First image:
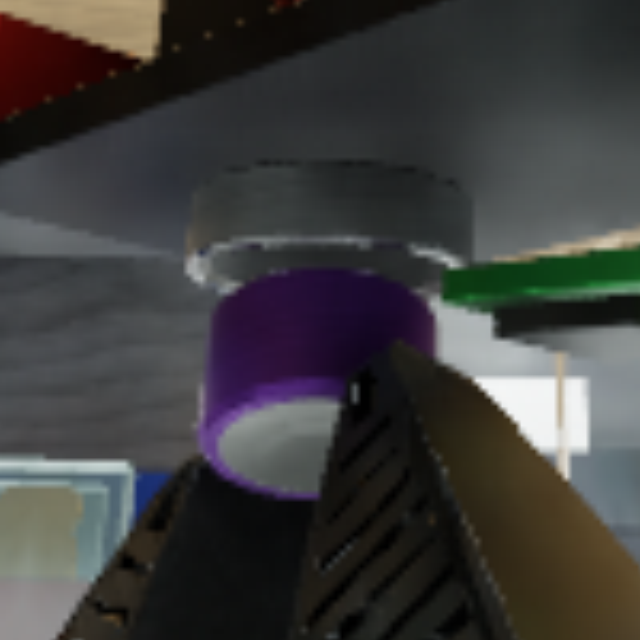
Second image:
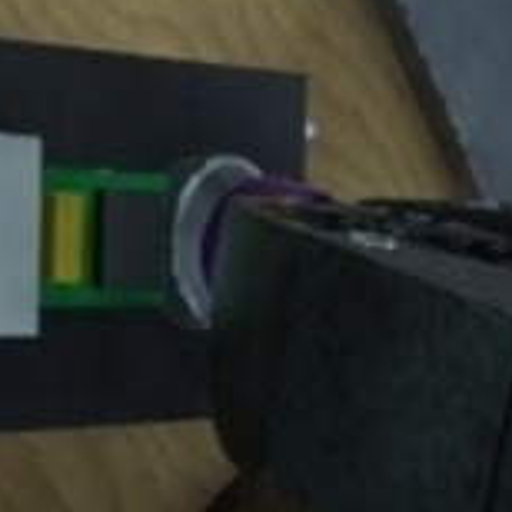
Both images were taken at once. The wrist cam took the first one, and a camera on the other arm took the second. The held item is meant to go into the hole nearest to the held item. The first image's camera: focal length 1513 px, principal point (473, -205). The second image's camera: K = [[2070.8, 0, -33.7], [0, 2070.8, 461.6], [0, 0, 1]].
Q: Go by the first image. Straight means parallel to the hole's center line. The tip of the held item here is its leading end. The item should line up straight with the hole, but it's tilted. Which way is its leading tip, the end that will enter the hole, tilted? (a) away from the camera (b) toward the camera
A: a
